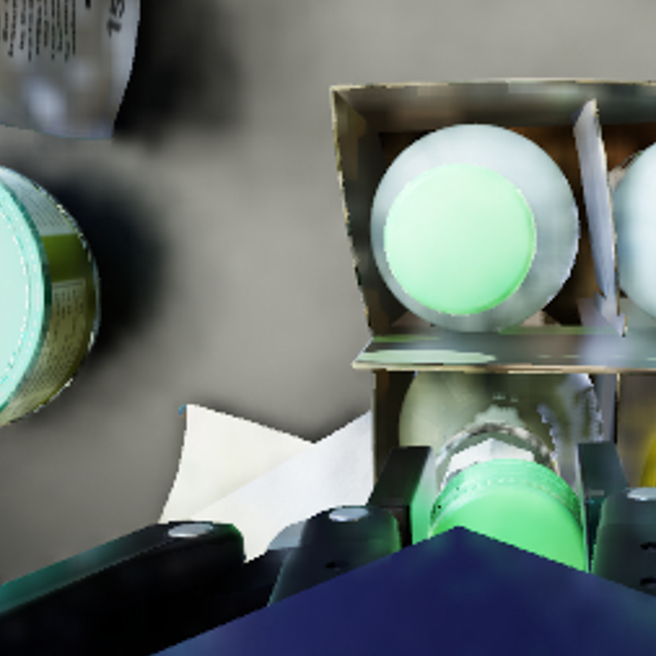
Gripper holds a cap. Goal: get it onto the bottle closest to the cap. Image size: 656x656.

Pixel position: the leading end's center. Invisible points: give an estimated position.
x=507, y=534
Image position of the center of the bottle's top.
x=491, y=513
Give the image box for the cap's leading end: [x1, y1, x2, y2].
[428, 456, 586, 609]
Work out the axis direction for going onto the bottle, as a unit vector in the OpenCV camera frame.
[-0.02, -0.11, 0.99]
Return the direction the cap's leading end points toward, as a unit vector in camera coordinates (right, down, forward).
[-0.03, -0.11, 0.99]
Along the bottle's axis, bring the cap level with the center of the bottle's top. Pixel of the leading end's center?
x=509, y=512
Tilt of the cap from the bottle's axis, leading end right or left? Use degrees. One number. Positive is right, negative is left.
0
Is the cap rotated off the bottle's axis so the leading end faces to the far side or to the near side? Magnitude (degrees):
0°
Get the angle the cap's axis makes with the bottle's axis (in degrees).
0
